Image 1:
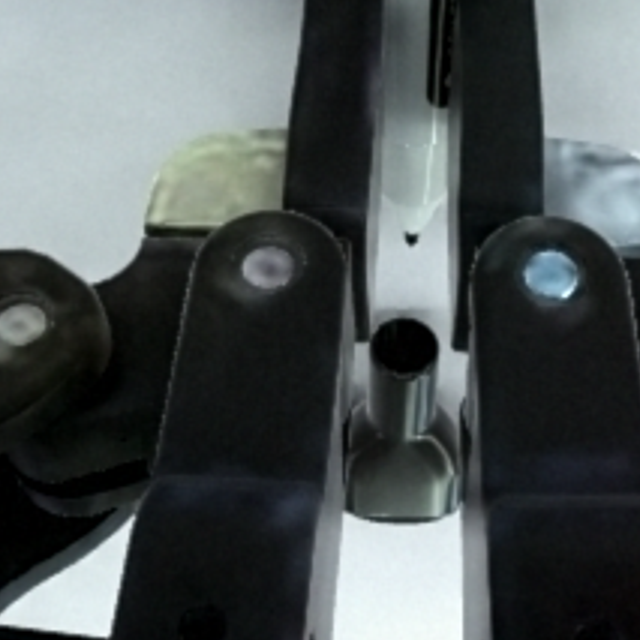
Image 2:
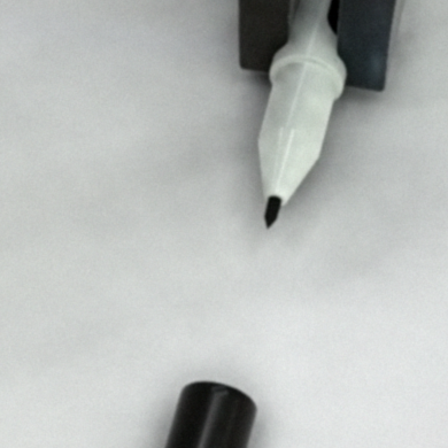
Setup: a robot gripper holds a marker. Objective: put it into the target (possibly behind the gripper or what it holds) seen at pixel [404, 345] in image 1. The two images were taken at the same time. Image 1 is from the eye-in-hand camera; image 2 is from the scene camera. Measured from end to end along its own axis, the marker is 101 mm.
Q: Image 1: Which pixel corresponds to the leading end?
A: (411, 248)
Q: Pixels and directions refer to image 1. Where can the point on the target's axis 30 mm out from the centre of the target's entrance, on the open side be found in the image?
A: (410, 212)
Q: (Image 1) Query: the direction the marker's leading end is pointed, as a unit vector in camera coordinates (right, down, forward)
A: [0.00, 0.64, 0.77]
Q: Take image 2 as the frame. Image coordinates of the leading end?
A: (267, 230)
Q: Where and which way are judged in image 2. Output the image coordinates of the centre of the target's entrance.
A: (219, 400)
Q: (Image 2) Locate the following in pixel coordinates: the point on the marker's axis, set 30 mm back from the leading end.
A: (311, 59)
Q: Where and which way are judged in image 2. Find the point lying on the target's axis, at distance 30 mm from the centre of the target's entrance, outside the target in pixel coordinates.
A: (272, 209)
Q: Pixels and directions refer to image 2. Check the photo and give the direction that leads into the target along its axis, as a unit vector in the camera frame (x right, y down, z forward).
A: [-0.22, 0.86, -0.46]
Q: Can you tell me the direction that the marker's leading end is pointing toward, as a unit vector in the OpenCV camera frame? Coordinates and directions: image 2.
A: [-0.21, 0.87, -0.45]
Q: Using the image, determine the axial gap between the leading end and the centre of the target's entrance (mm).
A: 25.2 mm
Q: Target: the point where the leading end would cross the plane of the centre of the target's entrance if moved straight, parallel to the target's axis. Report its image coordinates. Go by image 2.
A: (221, 393)
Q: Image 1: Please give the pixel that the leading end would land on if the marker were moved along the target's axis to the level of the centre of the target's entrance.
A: (406, 357)
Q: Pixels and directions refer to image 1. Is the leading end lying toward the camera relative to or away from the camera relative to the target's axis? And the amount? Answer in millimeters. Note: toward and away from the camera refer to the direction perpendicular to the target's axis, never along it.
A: Toward, 1.9 mm
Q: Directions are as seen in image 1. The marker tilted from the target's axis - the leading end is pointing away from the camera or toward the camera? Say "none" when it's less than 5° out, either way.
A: none
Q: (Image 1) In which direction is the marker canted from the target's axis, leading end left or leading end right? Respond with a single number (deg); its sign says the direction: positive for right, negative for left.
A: 1
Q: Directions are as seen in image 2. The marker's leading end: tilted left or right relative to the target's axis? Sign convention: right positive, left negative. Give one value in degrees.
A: 1
